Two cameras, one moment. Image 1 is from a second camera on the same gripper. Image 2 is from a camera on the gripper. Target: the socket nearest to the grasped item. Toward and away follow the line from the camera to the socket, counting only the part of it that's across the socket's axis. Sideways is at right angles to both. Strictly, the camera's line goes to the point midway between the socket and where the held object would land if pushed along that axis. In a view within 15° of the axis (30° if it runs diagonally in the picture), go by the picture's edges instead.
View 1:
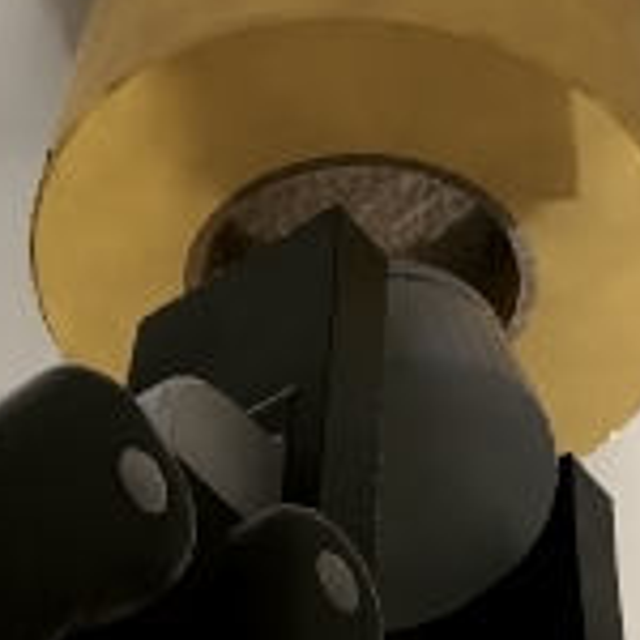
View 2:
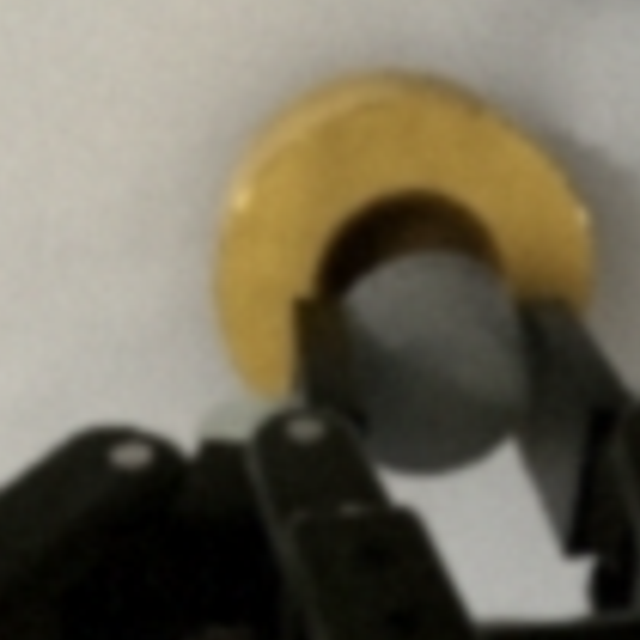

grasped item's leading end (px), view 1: [352, 399]
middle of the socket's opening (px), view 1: [359, 287]
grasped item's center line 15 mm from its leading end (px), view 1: [387, 496]
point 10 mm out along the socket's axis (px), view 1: [351, 360]
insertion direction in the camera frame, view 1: [0.06, -0.63, 0.77]
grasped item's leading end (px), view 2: [424, 330]
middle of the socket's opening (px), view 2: [408, 289]
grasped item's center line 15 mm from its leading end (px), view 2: [435, 400]
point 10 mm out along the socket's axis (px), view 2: [416, 311]
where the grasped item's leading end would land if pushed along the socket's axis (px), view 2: [410, 295]
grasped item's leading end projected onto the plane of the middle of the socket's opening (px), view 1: [364, 280]
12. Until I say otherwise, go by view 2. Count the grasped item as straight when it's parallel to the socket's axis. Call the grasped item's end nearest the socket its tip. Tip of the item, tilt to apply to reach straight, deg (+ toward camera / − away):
-18°
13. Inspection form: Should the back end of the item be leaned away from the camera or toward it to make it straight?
The back end should be leaned 18° toward the camera.
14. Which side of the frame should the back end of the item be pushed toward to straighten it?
Right
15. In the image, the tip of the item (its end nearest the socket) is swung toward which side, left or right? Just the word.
right
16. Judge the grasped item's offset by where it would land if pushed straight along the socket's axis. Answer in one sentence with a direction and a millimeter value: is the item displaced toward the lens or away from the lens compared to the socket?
It is displaced 1 mm away from the lens.
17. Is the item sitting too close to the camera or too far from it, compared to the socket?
Too far
